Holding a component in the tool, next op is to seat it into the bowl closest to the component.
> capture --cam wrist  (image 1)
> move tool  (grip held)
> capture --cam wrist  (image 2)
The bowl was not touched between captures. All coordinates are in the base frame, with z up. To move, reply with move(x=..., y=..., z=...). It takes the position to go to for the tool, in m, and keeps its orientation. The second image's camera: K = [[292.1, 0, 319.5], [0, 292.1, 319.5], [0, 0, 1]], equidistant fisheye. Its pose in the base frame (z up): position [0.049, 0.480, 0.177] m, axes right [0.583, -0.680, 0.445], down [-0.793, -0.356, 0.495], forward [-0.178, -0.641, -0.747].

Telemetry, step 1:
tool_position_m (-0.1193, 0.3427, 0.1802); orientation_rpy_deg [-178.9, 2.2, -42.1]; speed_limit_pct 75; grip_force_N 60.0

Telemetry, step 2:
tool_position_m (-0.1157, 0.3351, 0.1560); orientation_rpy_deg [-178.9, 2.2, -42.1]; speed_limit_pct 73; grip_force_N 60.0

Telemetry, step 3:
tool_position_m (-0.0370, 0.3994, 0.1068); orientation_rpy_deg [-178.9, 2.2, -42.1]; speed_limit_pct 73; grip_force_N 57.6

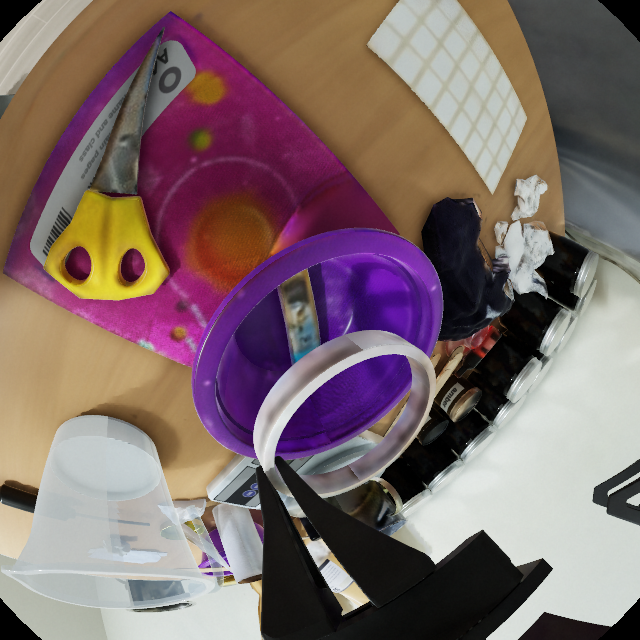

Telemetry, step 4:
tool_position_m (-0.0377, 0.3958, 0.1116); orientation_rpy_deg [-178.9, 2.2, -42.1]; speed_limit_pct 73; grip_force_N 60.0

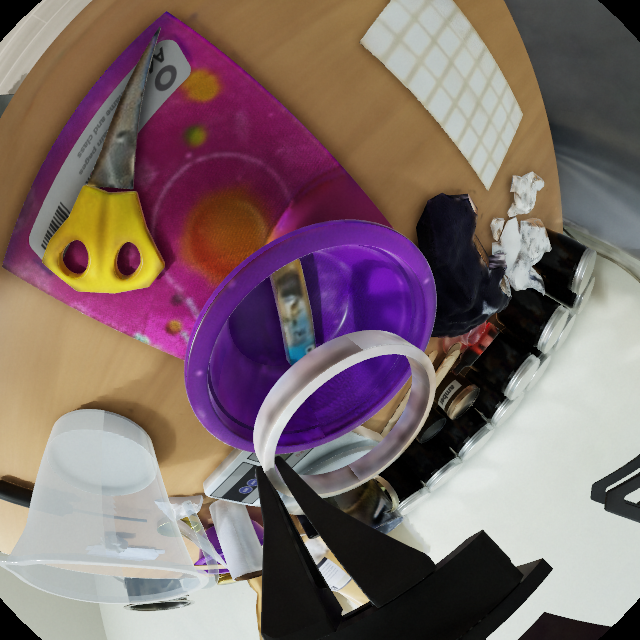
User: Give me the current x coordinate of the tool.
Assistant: -0.0377
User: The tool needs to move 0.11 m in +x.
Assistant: move(x=0.0723, y=0.3958, z=0.1116)
